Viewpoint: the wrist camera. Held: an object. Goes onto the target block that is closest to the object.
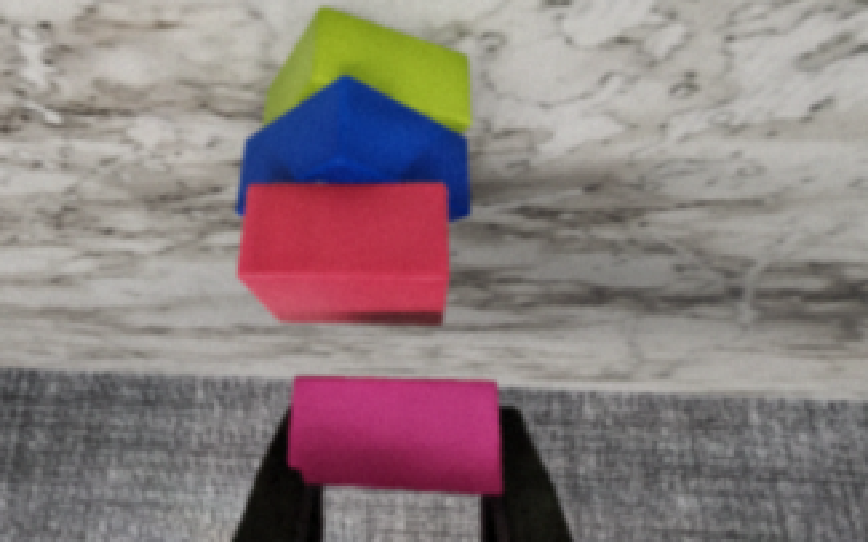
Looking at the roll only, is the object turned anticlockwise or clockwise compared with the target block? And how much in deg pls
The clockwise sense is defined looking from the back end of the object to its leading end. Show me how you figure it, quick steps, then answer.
Across its leading end, its midline runs from (318, 382) to (496, 386)
Matched to the target block, that would run from (316, 381) to (496, 387)
So it's rolled about 6° anticlockwise
Final answer: 6° anticlockwise
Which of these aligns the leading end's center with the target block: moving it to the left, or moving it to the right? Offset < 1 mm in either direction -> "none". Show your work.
Leading end at (404, 384), target block at (350, 305)
Gap along the axis ≈ 10.7 mm
Pushed straight on, it lands at (405, 319)
Its miss has a component of 54.8 px to the right
Scale that way ≈ 5.98 px/mm
Offset = 54.8 / 5.98 = 9.2 mm
Final answer: left
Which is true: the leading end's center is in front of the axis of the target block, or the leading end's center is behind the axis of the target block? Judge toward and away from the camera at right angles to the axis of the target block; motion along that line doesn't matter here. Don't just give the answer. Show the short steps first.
Leading end at (404, 384), target block at (350, 305)
Gap along the axis ≈ 10.7 mm
Pushed straight on, it lands at (405, 319)
Its miss has a component of 12.2 px away from the viewer
Scale that way ≈ 1.4 px/mm
Offset = 12.2 / 1.4 = 8.7 mm
Final answer: behind
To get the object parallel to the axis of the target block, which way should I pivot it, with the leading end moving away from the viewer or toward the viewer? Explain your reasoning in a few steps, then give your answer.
If it were straight, the object would be seen about 83° from end-on
It's seen about 87° from end-on
Its back end leans 87 - 83 = 4° away from the viewer, so its leading end points toward the viewer
Final answer: away
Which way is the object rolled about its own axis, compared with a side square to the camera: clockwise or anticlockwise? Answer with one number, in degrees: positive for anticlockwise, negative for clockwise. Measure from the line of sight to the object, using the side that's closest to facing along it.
7
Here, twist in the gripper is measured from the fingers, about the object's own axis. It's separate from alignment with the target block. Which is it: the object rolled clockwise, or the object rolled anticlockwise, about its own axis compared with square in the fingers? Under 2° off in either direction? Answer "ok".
anticlockwise
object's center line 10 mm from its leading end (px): (404, 450)
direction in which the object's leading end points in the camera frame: [0.04, -0.93, 0.37]
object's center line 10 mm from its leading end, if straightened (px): (404, 450)
